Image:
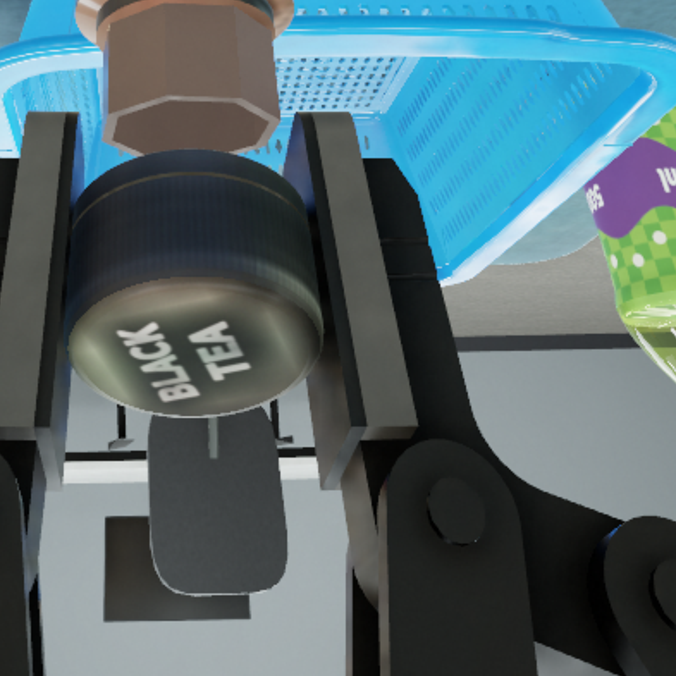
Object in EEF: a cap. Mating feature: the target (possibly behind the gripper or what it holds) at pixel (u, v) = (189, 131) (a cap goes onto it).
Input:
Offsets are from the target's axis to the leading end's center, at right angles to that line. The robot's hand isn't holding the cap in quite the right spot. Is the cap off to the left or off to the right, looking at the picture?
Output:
It's off to the left.
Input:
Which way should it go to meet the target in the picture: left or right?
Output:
Right
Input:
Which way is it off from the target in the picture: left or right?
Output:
Left
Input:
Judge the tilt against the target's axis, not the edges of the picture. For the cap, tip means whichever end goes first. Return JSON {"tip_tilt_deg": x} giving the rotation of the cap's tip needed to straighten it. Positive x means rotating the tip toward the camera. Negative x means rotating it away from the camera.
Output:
{"tip_tilt_deg": 20.1}
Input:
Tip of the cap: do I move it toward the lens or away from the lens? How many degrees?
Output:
Toward the lens, 20.1°
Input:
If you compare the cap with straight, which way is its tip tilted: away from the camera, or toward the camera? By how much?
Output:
Away from the camera, 20.1 degrees
